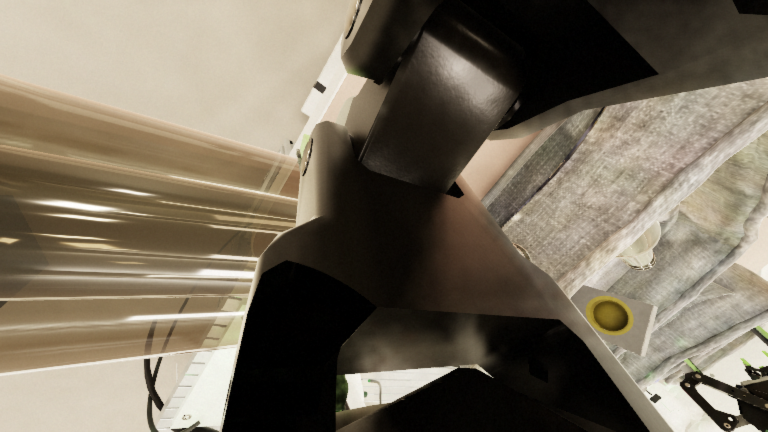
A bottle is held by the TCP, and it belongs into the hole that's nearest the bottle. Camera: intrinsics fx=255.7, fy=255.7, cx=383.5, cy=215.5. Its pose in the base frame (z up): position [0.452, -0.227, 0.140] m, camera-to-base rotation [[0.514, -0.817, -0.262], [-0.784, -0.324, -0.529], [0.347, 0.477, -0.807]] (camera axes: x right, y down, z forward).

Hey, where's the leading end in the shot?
(511, 265)
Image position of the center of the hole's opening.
(608, 315)
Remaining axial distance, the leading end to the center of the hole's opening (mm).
Can't tell exactly from nearly end-on: roughly 164 to 199 mm. A side view would help.
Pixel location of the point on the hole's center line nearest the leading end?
(506, 276)
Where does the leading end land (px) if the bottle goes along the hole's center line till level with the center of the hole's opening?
(611, 307)
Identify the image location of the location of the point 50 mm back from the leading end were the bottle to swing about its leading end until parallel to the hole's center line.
(456, 241)
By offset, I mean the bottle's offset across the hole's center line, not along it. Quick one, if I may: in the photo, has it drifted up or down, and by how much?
Up, 5.7 mm
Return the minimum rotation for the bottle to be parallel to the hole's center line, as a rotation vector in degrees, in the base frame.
[-6, 0, -8]
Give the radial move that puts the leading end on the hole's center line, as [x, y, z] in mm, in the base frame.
[-7.0, 0.0, 2.2]
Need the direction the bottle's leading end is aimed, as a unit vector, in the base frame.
[0.14, -0.98, -0.10]
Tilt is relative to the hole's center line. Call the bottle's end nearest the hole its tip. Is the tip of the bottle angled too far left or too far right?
Too far right
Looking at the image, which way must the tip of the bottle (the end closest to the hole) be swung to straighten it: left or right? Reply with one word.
left
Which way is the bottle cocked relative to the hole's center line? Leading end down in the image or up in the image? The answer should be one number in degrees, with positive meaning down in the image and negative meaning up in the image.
-9
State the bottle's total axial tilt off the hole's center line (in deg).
10°
